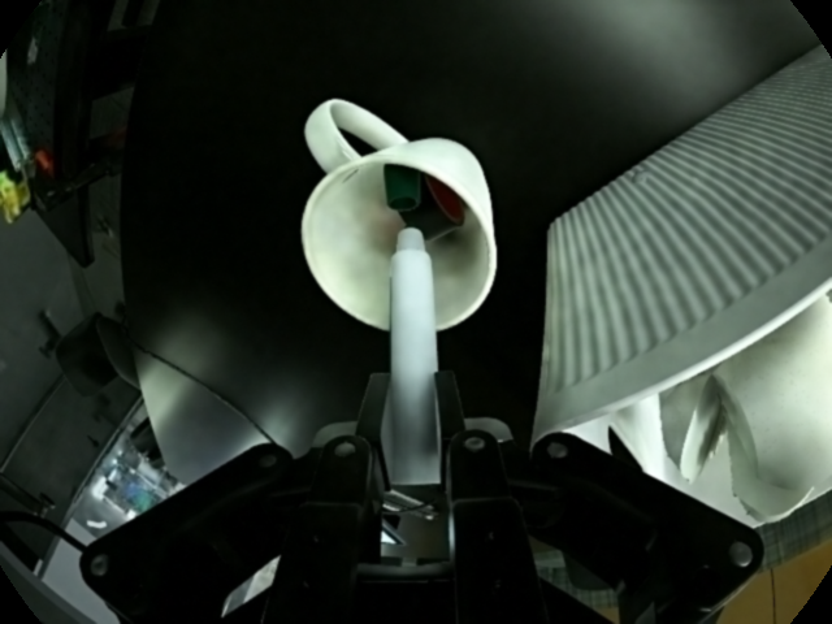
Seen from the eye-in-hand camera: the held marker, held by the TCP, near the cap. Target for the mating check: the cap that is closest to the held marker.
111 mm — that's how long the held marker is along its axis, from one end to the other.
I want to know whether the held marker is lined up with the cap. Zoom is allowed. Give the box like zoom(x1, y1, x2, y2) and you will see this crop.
zoom(320, 170, 460, 310)
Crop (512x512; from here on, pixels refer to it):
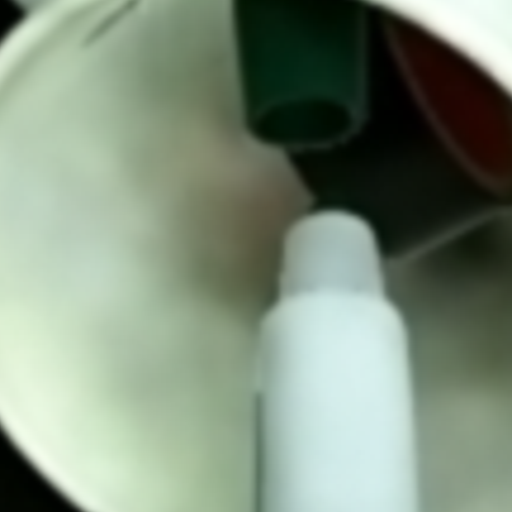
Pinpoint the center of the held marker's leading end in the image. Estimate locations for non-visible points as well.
(329, 196)
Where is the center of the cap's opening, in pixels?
(305, 123)
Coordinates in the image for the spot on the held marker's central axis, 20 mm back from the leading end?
(332, 322)
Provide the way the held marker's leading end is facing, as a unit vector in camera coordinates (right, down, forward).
[-0.03, -0.90, 0.44]
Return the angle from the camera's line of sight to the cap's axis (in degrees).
62
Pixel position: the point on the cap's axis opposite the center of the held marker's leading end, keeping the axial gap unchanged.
(307, 208)
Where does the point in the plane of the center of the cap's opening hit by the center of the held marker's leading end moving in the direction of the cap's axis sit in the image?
(326, 110)
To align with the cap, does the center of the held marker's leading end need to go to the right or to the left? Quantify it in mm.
3 mm left
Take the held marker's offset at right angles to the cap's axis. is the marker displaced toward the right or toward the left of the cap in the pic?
toward the right
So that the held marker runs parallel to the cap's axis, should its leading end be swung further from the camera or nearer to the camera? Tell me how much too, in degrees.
17° nearer
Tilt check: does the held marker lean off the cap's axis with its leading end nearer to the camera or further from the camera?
Further
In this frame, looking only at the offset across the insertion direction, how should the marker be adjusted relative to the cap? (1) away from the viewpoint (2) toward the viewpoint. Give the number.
1
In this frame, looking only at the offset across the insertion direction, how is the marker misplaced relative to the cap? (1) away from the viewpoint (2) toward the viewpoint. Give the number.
2
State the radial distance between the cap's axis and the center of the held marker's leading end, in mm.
5
